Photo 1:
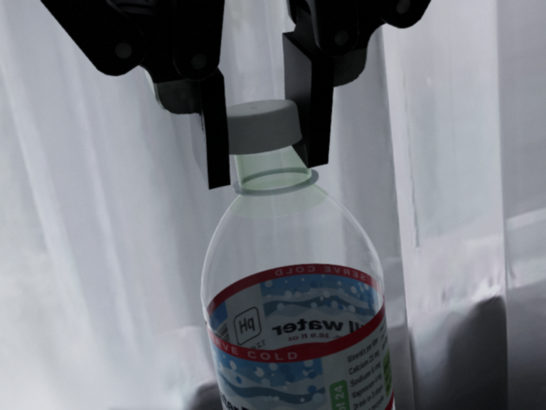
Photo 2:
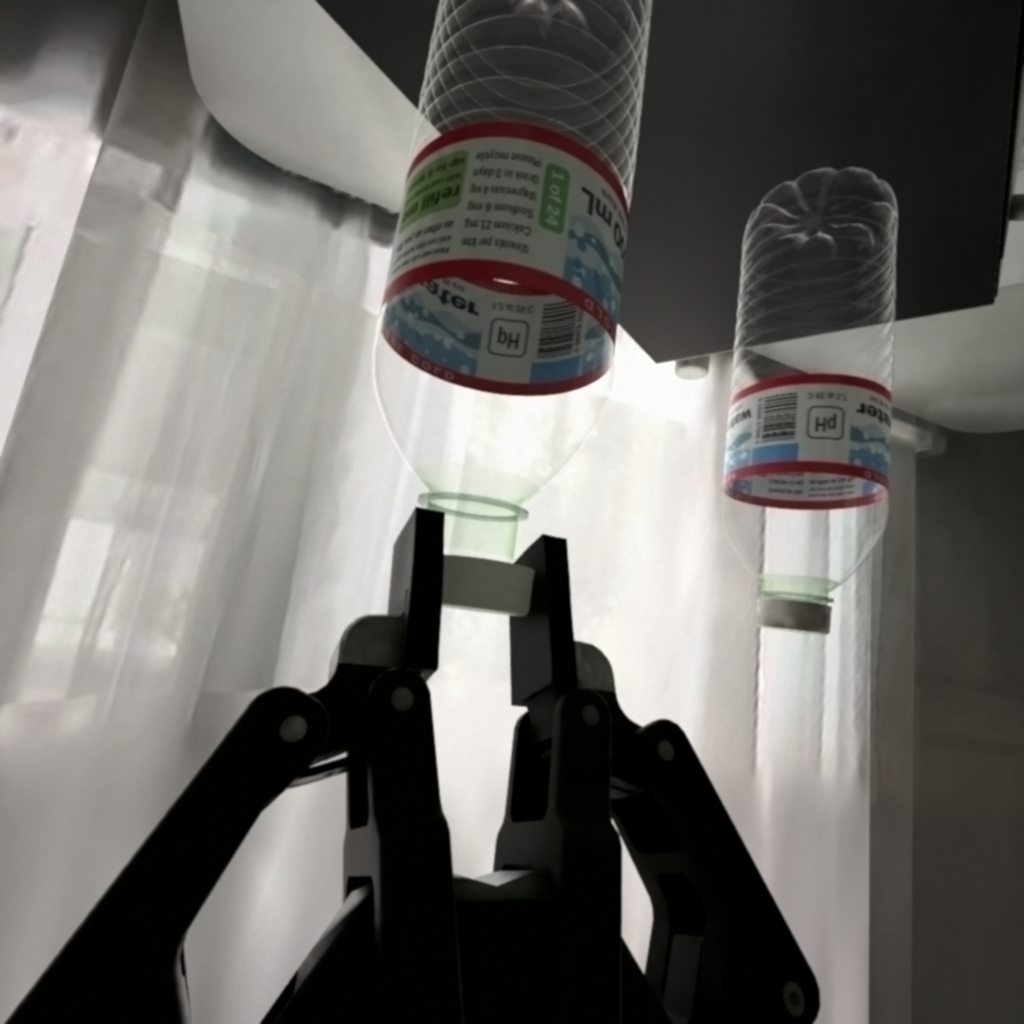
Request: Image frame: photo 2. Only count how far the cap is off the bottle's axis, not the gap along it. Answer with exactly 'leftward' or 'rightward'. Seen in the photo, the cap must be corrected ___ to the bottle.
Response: leftward

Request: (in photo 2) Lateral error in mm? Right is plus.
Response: 3.6 mm
